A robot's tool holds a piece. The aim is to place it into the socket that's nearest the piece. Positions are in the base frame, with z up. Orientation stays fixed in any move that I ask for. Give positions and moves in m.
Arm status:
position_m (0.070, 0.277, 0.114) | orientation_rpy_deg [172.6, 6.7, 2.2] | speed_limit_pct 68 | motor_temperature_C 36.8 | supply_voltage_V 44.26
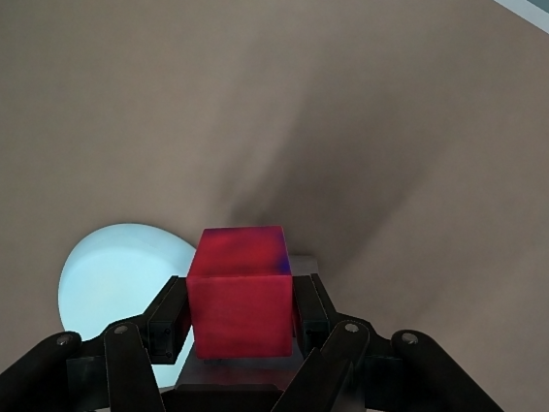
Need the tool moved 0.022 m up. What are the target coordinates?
(0.070, 0.277, 0.136)
